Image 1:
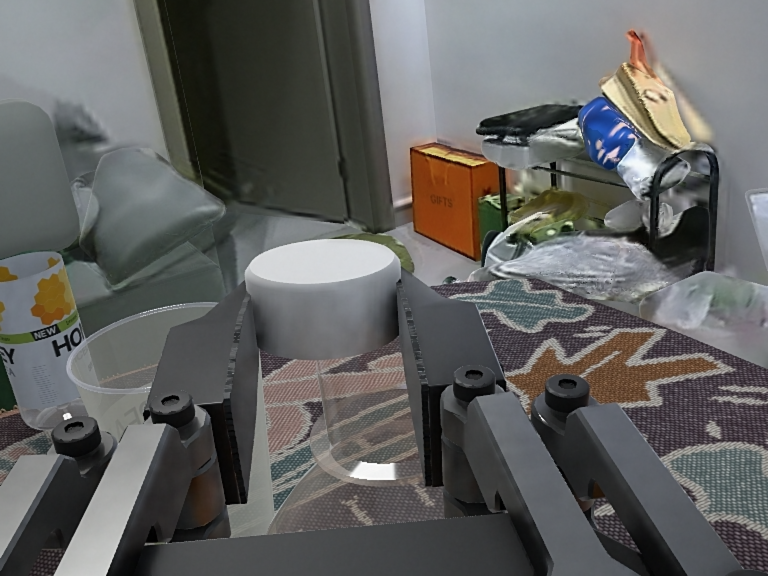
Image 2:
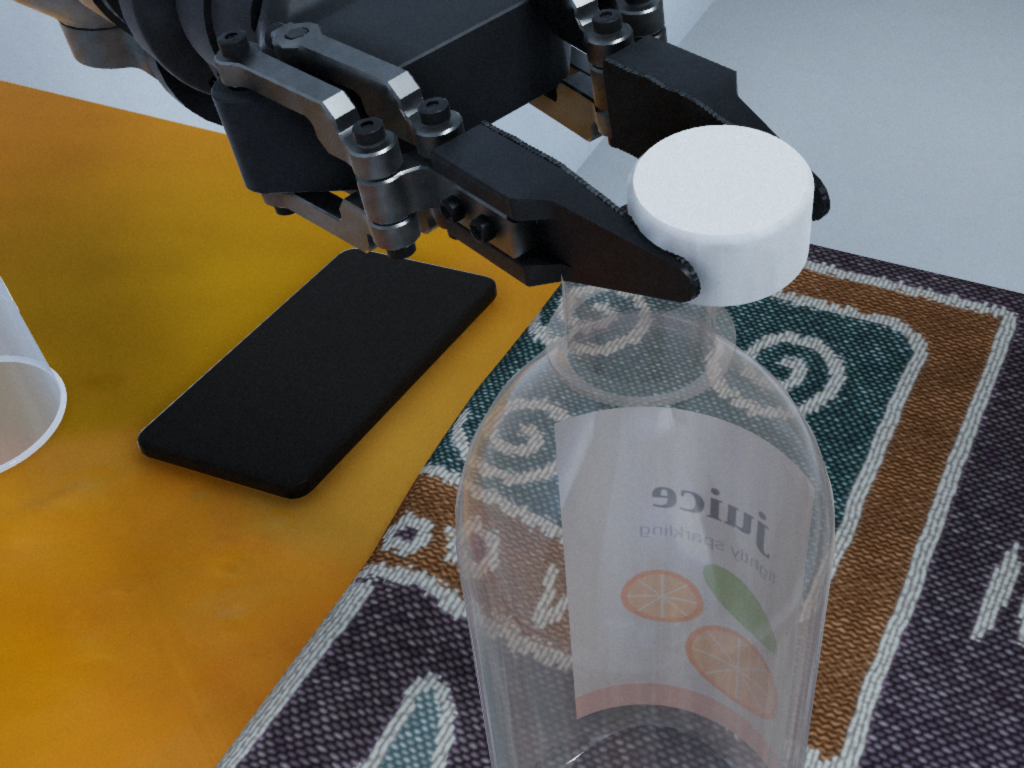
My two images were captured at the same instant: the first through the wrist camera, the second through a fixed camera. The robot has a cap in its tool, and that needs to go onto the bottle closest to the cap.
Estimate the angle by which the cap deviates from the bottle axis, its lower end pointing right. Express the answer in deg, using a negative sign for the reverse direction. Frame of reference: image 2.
1
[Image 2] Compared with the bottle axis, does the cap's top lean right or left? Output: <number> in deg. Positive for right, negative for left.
-1
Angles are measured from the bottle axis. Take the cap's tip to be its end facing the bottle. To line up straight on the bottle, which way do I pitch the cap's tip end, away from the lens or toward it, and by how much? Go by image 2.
Toward the lens, 5°
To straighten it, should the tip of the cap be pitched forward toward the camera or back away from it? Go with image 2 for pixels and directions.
The tip should be pitched forward toward the camera.
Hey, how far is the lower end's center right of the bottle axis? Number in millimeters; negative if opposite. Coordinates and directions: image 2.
15
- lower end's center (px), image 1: [327, 328]
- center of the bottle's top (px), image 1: [395, 423]
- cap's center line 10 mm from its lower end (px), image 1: [324, 284]
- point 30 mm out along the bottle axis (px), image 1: [378, 295]
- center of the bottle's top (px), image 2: [638, 331]
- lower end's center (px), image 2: [718, 244]
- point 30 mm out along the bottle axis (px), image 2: [636, 204]
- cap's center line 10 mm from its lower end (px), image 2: [719, 201]
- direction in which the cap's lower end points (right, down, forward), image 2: [0.10, 0.67, 0.74]
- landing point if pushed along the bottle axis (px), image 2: [715, 327]
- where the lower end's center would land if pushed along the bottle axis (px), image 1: [340, 409]
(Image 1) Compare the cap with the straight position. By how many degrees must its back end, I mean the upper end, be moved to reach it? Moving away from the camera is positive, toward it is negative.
-3°
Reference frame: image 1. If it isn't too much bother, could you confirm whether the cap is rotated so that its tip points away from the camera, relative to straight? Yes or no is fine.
No
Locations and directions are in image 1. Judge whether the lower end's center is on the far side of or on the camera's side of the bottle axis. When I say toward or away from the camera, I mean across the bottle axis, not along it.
far side
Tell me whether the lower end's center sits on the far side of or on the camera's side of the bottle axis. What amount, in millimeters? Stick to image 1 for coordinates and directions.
far side, 9 mm
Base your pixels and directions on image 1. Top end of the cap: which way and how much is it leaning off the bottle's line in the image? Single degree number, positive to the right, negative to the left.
4°
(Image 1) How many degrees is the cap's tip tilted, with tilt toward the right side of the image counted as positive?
-4°
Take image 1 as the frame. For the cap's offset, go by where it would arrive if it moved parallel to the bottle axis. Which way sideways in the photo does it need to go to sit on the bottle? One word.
right
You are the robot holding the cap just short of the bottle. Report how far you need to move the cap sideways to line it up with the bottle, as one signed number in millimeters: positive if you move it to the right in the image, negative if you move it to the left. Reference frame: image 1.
+11 mm
